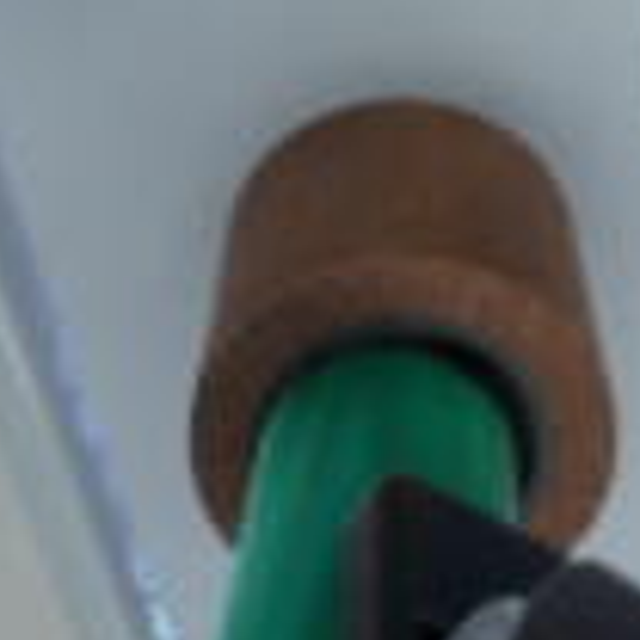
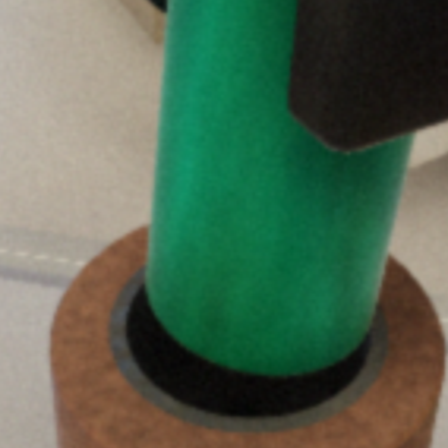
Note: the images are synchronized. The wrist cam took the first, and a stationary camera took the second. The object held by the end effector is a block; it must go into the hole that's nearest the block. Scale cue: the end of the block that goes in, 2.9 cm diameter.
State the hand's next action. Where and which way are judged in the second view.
Tilt the block's rear end 5 degrees to the left, pivoting on its leading end. Shift the block 0.0010 m to the left and 0.0018 m nearer to the camera. Then guide it straight in.
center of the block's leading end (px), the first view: (386, 463)
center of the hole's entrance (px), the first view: (404, 450)
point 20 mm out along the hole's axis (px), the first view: (406, 565)
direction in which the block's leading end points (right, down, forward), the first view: [0.03, -0.24, 0.97]
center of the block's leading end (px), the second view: (259, 294)
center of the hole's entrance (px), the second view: (249, 321)
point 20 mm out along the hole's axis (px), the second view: (256, 189)
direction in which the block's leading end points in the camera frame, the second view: [-0.14, 0.88, 0.46]
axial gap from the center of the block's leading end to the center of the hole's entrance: 0.0029 m
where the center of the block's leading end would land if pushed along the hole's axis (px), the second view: (258, 311)
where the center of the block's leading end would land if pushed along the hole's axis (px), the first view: (386, 448)
